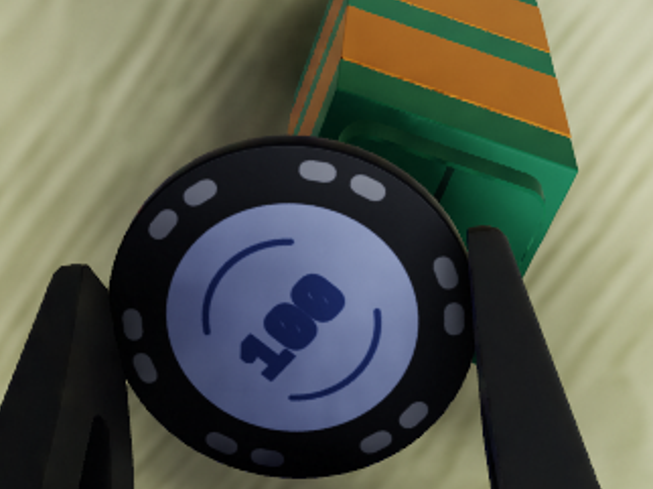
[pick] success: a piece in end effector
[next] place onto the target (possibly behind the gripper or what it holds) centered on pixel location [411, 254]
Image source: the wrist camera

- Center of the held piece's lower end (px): (292, 308)
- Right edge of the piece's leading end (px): (476, 321)
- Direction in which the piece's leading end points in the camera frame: [0.09, -0.40, 0.91]
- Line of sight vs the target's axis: 30°
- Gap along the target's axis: 22 mm
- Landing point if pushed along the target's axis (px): (306, 213)
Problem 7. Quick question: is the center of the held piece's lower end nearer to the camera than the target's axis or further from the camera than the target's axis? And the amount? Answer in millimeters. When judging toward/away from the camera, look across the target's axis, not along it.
5 mm nearer
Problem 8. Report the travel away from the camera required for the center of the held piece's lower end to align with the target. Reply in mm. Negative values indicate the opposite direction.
5
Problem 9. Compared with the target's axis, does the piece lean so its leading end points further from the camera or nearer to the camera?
Further
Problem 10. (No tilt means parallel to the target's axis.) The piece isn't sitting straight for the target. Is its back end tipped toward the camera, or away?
Toward
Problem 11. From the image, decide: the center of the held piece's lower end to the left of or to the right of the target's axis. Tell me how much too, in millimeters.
13 mm left
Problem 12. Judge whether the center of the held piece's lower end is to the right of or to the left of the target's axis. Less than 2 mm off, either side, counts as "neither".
Left
